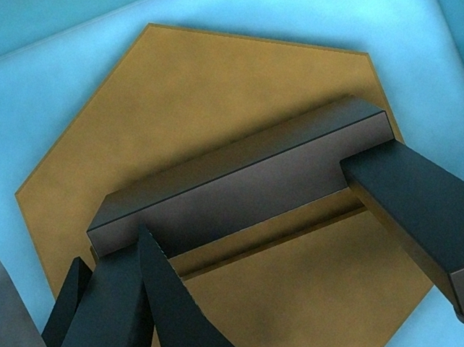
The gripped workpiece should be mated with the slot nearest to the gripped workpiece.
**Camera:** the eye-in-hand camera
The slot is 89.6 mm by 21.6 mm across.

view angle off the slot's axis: 7°
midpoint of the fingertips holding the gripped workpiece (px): [119, 256]

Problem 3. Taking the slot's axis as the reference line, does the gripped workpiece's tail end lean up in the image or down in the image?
down
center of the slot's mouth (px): [229, 227]
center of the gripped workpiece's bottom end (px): [237, 167]
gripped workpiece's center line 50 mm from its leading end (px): [250, 217]
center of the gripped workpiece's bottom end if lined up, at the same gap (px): [228, 229]

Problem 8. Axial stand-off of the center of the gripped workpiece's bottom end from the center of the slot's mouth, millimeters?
Hard to tell when looking along the axis: probably 0 to 17 mm. A side view would settle it.

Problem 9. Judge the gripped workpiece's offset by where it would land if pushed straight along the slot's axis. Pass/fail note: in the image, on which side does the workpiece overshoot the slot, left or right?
Right

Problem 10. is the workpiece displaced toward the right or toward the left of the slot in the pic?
toward the right

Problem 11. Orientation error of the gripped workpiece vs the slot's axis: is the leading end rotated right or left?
left

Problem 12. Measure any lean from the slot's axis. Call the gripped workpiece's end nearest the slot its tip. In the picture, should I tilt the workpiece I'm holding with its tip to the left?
No
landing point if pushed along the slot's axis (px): [238, 167]

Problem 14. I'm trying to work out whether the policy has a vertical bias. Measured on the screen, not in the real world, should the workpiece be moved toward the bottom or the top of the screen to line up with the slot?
Bottom
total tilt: 14°
